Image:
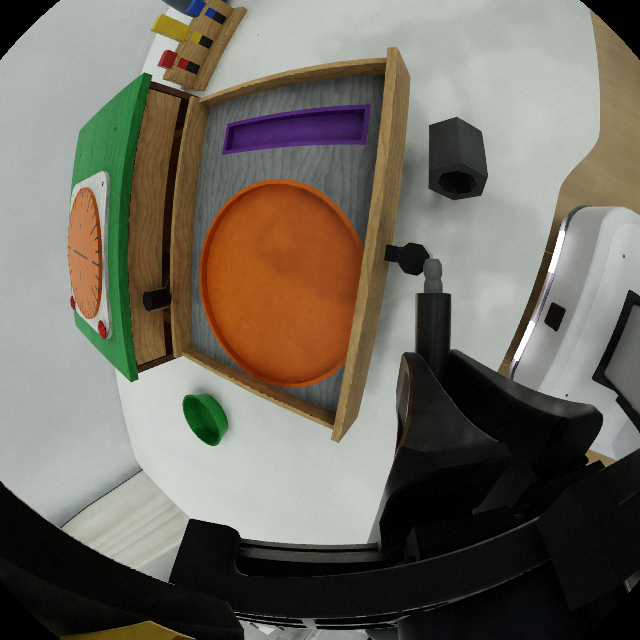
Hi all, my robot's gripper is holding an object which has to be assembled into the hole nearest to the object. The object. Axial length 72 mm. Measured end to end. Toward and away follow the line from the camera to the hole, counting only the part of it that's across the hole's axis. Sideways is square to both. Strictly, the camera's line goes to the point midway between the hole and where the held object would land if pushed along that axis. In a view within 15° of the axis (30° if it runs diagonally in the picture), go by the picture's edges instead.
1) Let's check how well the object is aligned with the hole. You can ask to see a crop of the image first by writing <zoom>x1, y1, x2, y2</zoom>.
<zoom>310, 140, 590, 420</zoom>
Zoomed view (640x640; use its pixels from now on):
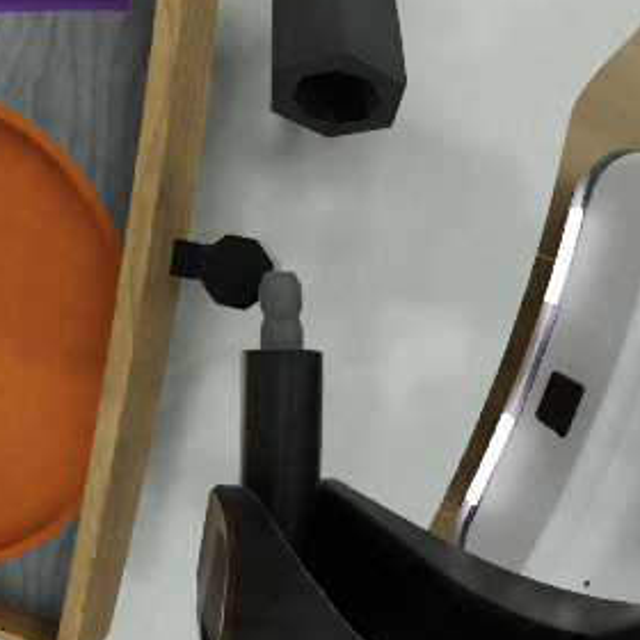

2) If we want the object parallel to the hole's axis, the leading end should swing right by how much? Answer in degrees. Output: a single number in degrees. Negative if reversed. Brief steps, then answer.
Leading end at (280, 273)
30 mm back along its center line: (281, 440)
If it were straight, that would be at (262, 437)
The difference has a component of 17.7 px right
At about 5.59 px/mm, that's 17.7 / 5.59 = 3.2 mm
Its back end leans asin(3.2 / 30) = 6° that way, so its leading end points left
Answer: +6

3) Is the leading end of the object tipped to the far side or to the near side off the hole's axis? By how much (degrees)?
Near side, 13°

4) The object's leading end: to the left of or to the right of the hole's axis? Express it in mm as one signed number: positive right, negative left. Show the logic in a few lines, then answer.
Leading end at (280, 273), hole at (336, 98)
Gap along the axis ≈ 42.5 mm
Pushed straight in, it lands at (287, 85)
Its miss has a component of 49.1 px left
Scale that way ≈ 4.74 px/mm
Offset = 49.1 / 4.74 = 10.4 mm
Answer: -10.4

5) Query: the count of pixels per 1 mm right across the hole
4.7

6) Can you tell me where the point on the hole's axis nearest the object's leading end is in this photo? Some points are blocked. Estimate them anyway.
(334, 286)

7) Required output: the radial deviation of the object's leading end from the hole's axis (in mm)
11.0 mm

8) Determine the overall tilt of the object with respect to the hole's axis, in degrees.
14°
